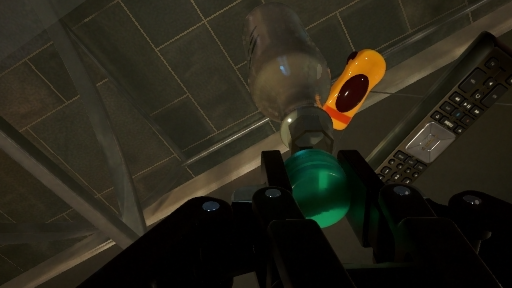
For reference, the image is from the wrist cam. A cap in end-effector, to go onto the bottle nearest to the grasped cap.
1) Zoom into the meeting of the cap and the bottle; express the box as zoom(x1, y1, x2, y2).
zoom(190, 50, 390, 250)
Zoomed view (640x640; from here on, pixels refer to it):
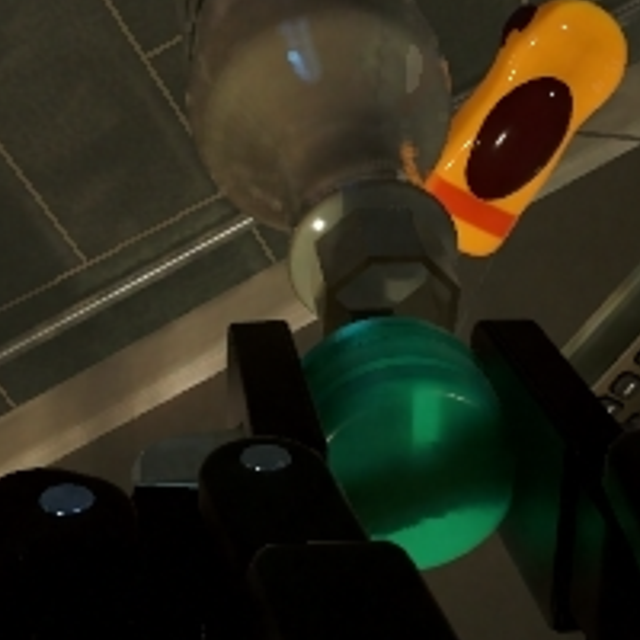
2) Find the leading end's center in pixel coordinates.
(383, 408)
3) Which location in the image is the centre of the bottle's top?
(391, 313)
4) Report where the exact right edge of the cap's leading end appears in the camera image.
(485, 376)
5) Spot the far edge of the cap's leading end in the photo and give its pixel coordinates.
(410, 491)
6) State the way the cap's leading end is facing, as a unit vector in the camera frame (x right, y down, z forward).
[-0.05, -0.44, 0.90]
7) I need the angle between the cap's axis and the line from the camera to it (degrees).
32°
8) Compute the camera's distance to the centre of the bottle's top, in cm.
19.4 cm
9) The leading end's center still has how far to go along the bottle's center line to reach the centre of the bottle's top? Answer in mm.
29.6 mm
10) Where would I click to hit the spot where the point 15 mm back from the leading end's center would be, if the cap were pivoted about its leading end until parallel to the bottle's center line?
(408, 490)
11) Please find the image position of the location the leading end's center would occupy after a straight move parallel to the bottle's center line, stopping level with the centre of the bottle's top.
(345, 278)
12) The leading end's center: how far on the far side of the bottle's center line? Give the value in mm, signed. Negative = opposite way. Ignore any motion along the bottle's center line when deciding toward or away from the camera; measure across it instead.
-8.1
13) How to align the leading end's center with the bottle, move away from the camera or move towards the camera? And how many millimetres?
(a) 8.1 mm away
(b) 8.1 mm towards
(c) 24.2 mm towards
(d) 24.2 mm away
a
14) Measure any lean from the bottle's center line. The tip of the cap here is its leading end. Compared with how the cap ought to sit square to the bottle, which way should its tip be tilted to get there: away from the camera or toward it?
Toward it
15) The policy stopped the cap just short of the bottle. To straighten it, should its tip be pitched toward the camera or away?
Its tip should be pitched toward the camera.
